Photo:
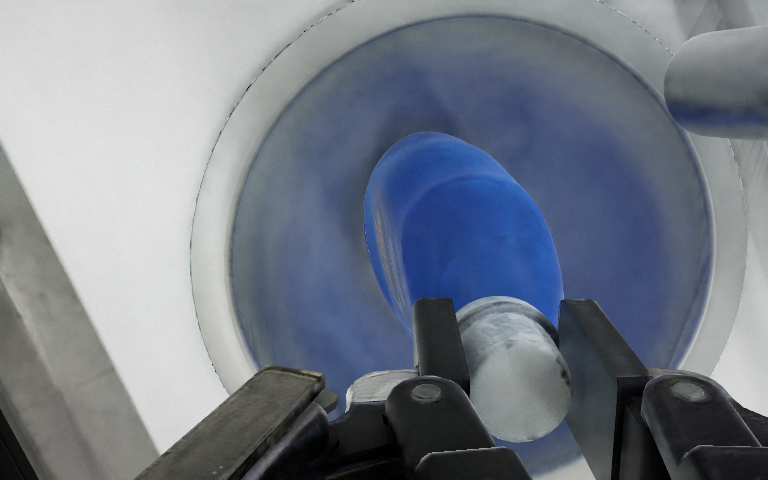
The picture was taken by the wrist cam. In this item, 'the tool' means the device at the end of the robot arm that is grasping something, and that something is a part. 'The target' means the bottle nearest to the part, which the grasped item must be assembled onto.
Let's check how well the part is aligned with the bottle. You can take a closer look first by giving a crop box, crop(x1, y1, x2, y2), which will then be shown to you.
crop(360, 220, 620, 480)
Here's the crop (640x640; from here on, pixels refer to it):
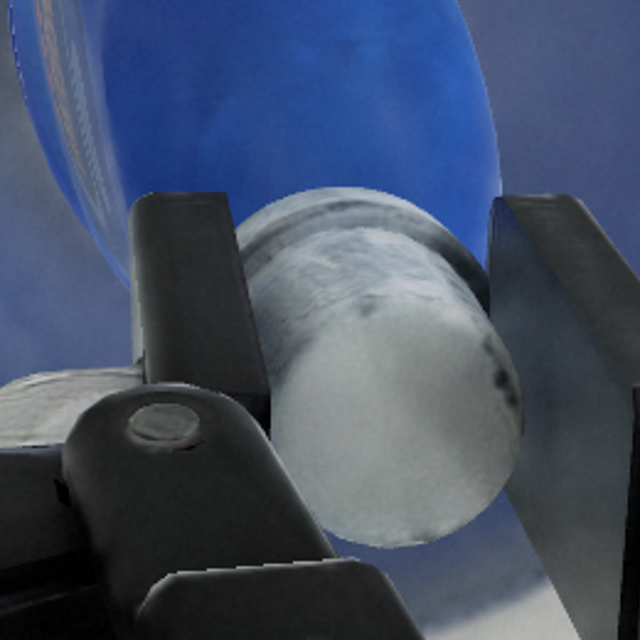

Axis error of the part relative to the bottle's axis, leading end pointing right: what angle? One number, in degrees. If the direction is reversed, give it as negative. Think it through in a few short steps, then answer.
Leading end at (336, 335)
20 mm back along its center line: (384, 406)
If it were straight, that would be at (393, 418)
The difference has a component of 8.4 px left
At about 13.28 px/mm, that's 8.4 / 13.28 = 0.6 mm
Its tail end leans asin(0.6 / 20) = 2° that way, so its leading end points right
=> +2

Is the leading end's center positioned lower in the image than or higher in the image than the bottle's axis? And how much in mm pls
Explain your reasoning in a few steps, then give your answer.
Leading end at (336, 335), bottle at (349, 236)
Gap along the axis ≈ 28.2 mm
Pushed straight on, it lands at (275, 244)
Its miss has a component of 6.1 px down in the image
Scale that way ≈ 10.03 px/mm
Offset = 6.1 / 10.03 = 0.6 mm
=> lower, 0.6 mm

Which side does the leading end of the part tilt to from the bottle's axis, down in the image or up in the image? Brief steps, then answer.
Leading end at (336, 335)
20 mm back along its center line: (384, 406)
If it were straight, that would be at (393, 418)
The difference has a component of 12.6 px up in the image
At about 12.86 px/mm, that's 12.6 / 12.86 = 1.0 mm
Its tail end leans asin(1.0 / 20) = 3° that way, so its leading end points down in the image
=> down

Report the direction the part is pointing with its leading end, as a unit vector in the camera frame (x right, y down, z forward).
[-0.05, -0.13, 0.99]

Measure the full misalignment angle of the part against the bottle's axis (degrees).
3°
